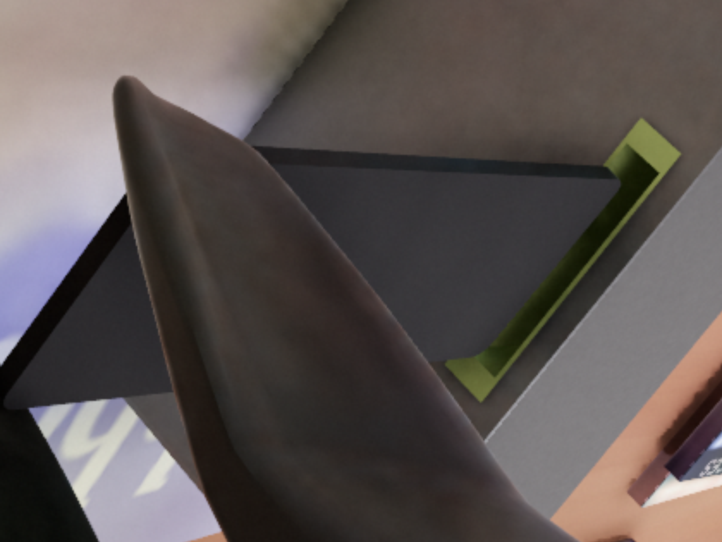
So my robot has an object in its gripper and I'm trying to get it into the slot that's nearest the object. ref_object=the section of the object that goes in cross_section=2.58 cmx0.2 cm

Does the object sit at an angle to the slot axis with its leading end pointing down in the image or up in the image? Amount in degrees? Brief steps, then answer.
Leading end at [548, 262]
50 mm back along its center line: [230, 274]
If it were straight, that would be at [286, 235]
The difference has a component of 44.5 px down in the image
At about 12.44 px/mm, that's 44.5 / 12.44 = 3.6 mm
Its rear end leans asin(3.6 / 50) = 4° that way, so its leading end points up in the image
Final answer: 4° up
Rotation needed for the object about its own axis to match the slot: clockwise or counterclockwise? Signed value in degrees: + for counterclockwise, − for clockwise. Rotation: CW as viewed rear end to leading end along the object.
3
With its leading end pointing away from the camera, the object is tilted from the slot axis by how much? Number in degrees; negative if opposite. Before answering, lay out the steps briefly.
If it were straight, the object would be seen about 25° from end-on
It's seen about 31° from end-on
Its rear end leans 31 - 25 = 6° away from the camera, so its leading end points towards the camera
Final answer: -6
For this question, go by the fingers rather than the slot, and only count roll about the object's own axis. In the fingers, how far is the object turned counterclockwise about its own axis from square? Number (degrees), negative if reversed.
1
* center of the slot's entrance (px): [560, 261]
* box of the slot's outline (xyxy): [464, 143, 659, 378]
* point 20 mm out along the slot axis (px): [474, 252]
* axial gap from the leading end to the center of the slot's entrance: 2.7 mm
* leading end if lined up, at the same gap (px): [549, 260]
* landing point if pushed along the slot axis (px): [559, 263]
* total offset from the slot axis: 0.3 mm
